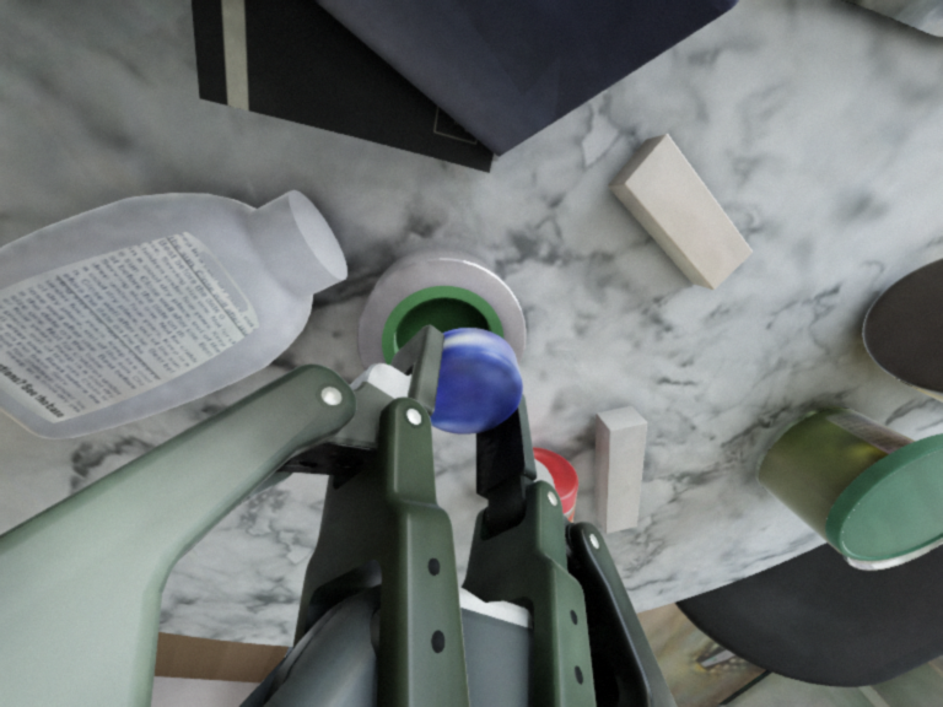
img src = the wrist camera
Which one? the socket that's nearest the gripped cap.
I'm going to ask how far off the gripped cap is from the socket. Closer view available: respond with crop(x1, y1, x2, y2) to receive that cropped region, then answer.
crop(350, 180, 590, 420)
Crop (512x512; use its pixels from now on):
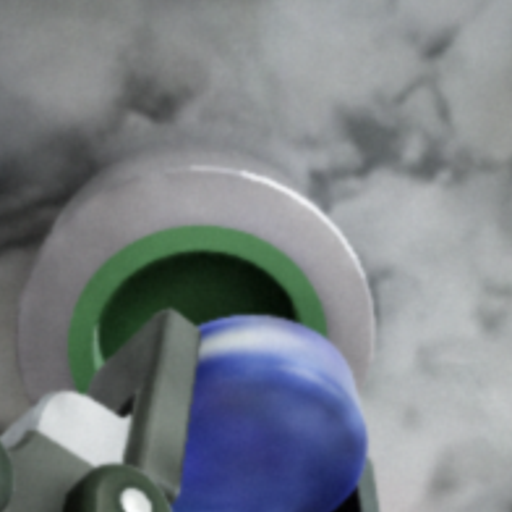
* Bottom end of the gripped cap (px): [247, 406]
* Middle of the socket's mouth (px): [200, 352]
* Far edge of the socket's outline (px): [219, 441]
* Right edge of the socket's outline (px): [303, 332]
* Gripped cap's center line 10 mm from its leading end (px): [251, 442]
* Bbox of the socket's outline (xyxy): [93, 250, 304, 441]
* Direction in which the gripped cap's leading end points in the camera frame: [-0.06, -0.56, 0.83]
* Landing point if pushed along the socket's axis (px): [236, 361]
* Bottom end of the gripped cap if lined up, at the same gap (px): [206, 396]
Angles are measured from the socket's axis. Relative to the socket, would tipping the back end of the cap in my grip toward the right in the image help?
Yes
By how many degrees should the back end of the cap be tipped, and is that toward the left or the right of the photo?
5°, toward the right.
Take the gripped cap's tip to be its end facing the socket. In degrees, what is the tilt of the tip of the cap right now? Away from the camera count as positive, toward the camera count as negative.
-8°
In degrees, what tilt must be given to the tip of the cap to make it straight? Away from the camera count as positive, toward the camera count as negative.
+8°
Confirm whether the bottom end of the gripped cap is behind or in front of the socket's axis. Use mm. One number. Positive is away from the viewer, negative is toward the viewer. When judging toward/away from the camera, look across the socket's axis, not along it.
+4
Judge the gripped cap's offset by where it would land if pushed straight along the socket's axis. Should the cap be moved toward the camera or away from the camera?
toward the camera
